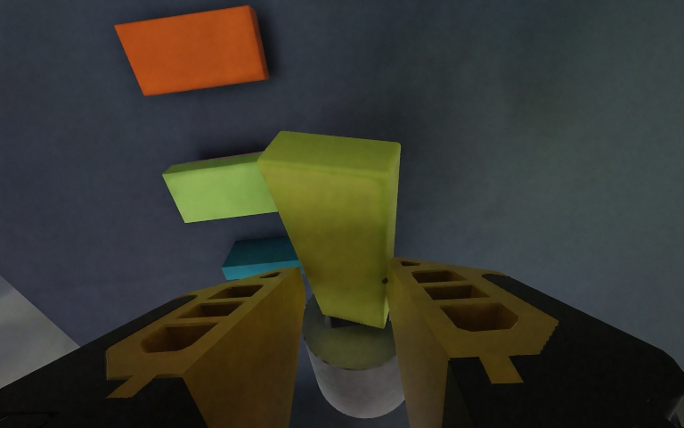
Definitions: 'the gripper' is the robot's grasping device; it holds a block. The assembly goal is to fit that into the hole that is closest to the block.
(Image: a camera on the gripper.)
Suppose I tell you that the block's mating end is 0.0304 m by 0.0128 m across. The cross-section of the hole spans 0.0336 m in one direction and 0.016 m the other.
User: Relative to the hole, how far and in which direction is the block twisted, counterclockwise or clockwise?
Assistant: It's twisted 20° clockwise.
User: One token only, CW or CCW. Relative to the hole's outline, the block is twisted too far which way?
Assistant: CW
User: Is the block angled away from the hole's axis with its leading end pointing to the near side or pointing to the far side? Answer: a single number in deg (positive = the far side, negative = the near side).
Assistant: 19
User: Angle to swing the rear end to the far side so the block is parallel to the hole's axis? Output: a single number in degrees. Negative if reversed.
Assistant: 19
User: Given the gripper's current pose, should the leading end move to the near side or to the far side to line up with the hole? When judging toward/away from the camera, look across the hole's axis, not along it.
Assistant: far side
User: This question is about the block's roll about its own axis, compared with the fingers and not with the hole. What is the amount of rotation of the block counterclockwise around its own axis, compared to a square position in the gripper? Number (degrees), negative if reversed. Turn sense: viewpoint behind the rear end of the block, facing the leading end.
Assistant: -19
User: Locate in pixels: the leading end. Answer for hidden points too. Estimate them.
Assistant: [356, 310]
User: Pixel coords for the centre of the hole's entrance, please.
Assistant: [357, 312]
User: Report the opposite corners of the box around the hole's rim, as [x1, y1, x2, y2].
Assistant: [323, 298, 390, 328]
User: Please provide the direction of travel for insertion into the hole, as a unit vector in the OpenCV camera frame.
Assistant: [0.13, 0.85, 0.51]
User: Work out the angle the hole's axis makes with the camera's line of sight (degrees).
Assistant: 39°
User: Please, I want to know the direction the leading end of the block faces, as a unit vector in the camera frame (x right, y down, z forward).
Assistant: [0.11, 0.64, 0.76]
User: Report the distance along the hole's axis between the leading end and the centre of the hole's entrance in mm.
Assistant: 7 mm
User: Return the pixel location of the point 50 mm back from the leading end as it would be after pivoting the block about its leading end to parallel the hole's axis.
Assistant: [343, 222]
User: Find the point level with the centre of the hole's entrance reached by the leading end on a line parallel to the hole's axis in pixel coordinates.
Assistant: [357, 320]
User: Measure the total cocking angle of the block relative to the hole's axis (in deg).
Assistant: 19°
